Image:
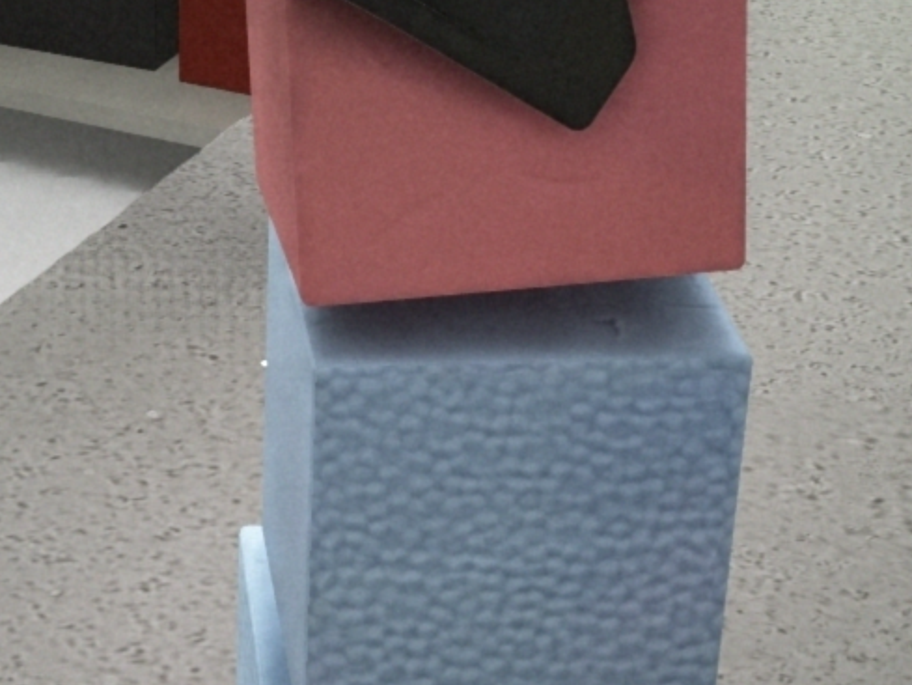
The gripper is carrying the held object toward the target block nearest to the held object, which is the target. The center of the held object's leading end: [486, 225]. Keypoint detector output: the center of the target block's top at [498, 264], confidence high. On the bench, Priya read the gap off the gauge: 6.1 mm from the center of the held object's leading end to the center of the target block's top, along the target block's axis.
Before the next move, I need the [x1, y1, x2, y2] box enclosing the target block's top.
[267, 176, 757, 366]

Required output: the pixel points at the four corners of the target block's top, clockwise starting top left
[267, 184], [658, 176], [757, 354], [312, 366]

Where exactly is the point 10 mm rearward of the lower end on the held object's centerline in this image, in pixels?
[484, 151]

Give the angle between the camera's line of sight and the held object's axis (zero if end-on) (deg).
72

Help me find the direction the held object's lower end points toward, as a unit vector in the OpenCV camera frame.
[0.05, 0.93, 0.36]

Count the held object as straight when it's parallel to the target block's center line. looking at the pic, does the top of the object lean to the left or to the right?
left

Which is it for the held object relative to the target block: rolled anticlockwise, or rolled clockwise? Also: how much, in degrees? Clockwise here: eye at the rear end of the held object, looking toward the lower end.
1° anticlockwise

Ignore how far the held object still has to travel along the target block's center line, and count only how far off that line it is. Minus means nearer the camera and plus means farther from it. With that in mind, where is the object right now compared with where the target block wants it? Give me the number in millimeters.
-1 mm

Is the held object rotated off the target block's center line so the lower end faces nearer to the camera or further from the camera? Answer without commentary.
Nearer

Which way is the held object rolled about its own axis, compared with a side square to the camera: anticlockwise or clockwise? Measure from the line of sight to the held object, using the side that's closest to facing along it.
Anticlockwise
